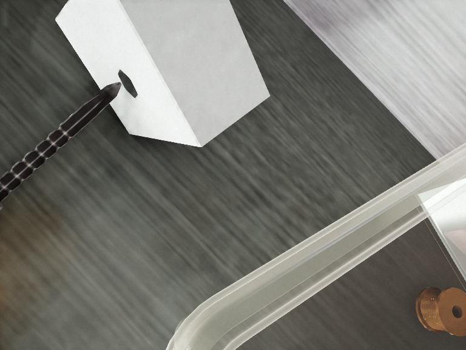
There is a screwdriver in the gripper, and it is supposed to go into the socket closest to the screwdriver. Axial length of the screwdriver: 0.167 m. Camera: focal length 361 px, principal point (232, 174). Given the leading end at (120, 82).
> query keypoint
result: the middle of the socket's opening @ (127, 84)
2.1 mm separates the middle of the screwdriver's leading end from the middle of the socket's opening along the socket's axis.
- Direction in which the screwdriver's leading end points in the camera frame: [0.68, -0.71, 0.19]
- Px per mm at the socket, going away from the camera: 0.8
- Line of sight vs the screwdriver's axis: 82°
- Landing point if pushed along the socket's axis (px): (125, 79)
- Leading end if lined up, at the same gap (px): (122, 87)

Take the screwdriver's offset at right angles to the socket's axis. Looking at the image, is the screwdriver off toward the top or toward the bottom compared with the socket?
It's off toward the top of the image.

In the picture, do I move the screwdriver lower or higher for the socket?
Move it lower in the picture.

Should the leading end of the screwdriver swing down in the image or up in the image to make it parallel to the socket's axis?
Down

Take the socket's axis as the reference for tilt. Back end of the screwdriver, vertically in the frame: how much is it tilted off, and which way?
10°, down

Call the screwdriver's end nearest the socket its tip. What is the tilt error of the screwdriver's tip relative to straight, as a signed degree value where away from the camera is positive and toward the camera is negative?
-8°

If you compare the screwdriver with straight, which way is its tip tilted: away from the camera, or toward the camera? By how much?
Toward the camera, 8 degrees
